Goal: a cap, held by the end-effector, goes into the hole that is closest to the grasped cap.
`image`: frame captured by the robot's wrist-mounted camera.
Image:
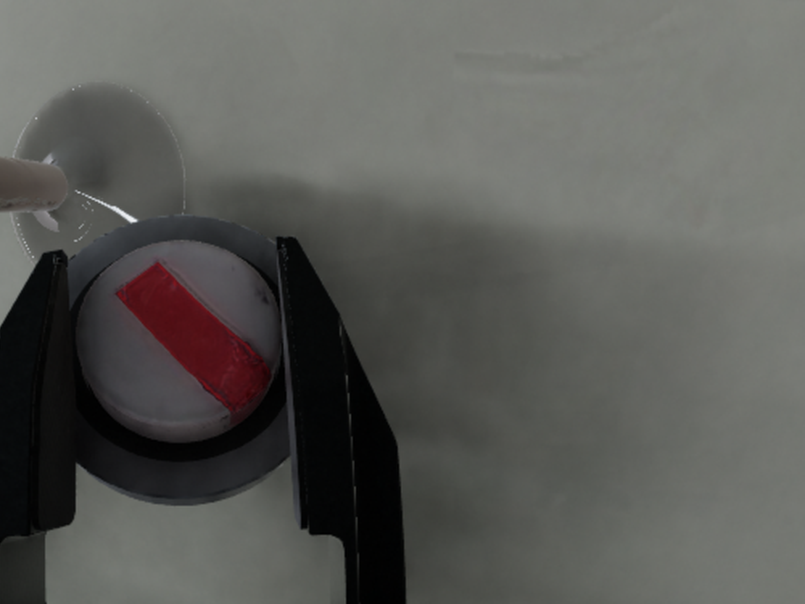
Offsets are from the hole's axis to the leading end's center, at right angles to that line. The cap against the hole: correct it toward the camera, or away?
away
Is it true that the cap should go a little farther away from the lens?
Yes
